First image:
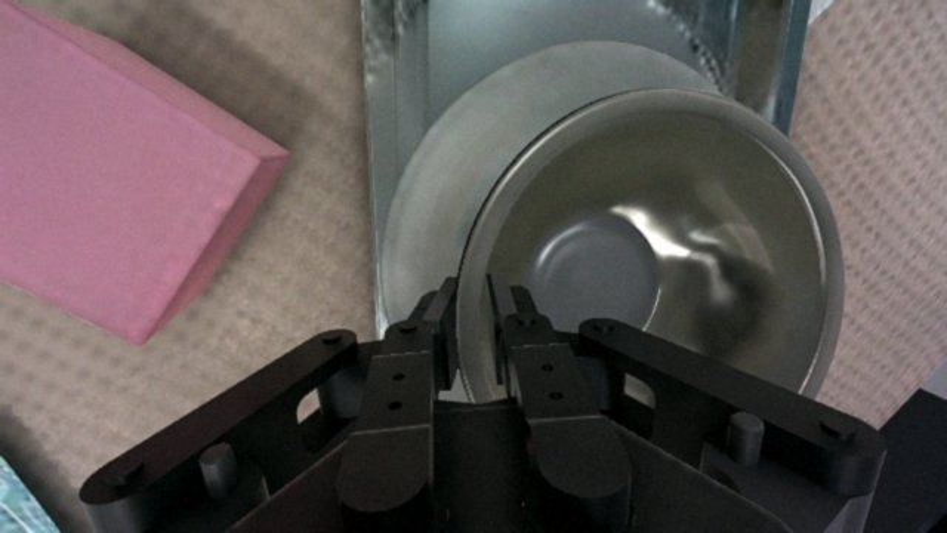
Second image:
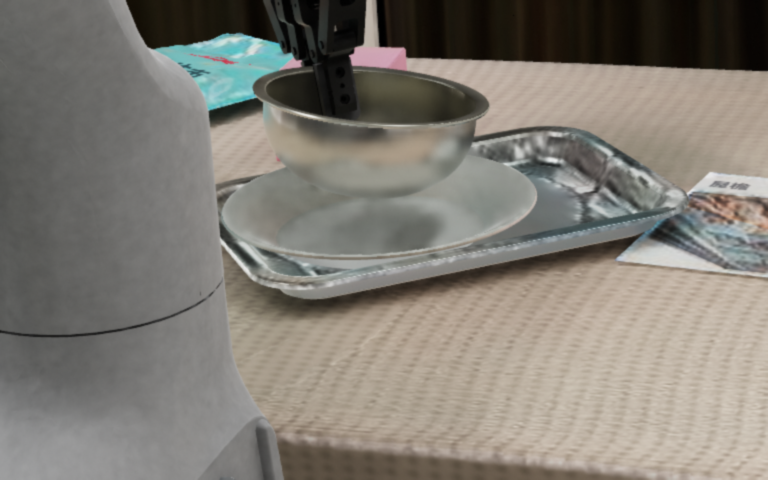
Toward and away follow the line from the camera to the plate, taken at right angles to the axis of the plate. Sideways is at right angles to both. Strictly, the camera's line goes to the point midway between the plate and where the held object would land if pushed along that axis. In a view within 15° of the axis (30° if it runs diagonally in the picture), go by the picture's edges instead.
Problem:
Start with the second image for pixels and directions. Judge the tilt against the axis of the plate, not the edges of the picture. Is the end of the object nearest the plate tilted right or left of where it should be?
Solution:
left

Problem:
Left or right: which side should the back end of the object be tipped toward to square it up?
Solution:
Left

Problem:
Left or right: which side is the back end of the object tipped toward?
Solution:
Right

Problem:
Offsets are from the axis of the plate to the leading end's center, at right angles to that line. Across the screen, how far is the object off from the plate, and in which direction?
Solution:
7.2 mm to the left

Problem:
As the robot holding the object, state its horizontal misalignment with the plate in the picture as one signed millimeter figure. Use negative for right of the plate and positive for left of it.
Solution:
+7.2 mm

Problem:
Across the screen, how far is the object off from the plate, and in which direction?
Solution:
7.2 mm to the left

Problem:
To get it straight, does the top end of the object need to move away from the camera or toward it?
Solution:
Toward

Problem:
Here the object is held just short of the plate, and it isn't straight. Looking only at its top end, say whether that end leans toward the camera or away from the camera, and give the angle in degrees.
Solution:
Away from the camera, 3°

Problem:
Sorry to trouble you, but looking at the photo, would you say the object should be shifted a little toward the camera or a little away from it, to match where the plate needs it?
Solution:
toward
